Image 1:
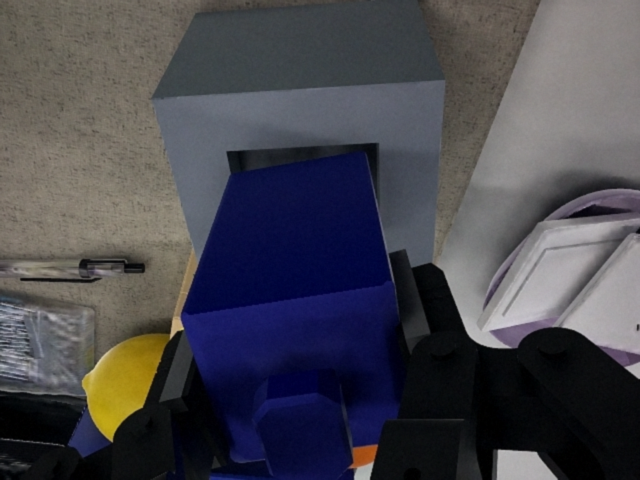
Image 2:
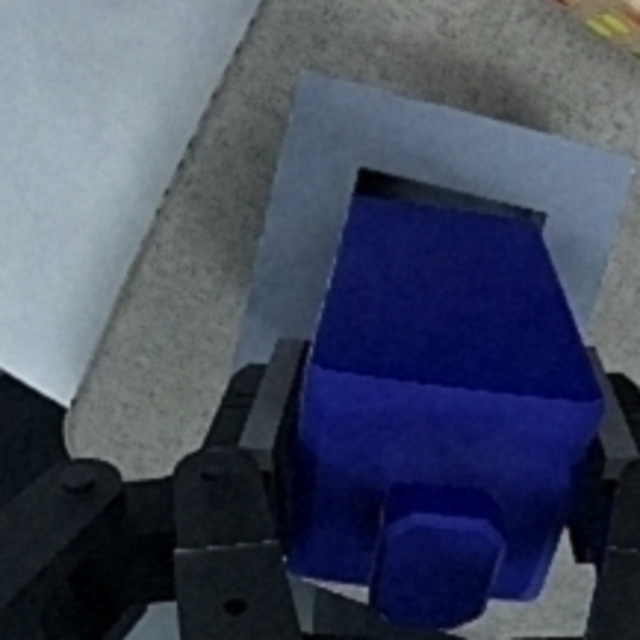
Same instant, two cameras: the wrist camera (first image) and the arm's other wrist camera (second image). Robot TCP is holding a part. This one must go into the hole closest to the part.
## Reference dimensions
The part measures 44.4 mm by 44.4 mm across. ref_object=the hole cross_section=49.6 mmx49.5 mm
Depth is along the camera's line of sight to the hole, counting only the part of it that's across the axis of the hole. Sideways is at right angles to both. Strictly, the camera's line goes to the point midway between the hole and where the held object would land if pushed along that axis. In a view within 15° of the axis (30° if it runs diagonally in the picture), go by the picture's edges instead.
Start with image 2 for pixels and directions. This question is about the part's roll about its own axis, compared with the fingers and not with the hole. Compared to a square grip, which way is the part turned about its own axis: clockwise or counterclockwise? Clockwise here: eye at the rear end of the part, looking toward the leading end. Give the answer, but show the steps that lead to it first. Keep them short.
Across its leading end, its midline runs from [340, 278] to [520, 303]
Square in the fingers, that would run from [339, 288] to [521, 293]
So it's rolled about 7° clockwise
Answer: clockwise

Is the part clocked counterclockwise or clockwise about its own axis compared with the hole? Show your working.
Across its leading end, its midline runs from [340, 278] to [520, 303]
Matched to the hole, that would run from [341, 269] to [517, 312]
So it's rolled about 6° counterclockwise
Answer: counterclockwise

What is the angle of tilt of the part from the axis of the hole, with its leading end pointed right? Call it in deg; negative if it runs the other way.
8

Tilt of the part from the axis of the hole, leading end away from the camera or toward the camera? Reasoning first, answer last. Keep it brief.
Leading end at [430, 291]
50 mm back along its center line: [433, 405]
If it were straight, that would be at [456, 361]
The difference has a component of 35.4 px away from the camera
At about 4.96 px/mm, that's 35.4 / 4.96 = 7.1 mm
Its rear end leans asin(7.1 / 50) = 8° that way, so its leading end points toward the camera
Answer: toward

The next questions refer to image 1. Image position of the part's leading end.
[309, 222]

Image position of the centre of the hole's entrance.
[308, 208]

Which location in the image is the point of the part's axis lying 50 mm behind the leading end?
[307, 308]

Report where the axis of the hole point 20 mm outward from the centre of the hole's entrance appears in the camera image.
[306, 245]

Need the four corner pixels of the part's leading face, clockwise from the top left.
[228, 172], [365, 148], [383, 268], [260, 287]

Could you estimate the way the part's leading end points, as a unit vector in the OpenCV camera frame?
[0.00, -0.47, 0.88]

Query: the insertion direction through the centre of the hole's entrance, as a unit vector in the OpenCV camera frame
[0.02, -0.64, 0.77]

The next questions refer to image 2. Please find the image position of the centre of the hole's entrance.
[430, 283]

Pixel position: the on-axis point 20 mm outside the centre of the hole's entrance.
[438, 304]

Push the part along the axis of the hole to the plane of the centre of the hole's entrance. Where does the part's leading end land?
[427, 283]

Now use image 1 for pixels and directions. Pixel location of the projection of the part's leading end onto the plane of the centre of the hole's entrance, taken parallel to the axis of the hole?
[310, 207]

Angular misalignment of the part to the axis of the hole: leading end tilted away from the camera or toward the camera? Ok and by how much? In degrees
away, 12°

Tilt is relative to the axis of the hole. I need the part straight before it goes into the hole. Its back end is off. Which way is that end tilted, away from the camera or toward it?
Toward the camera.
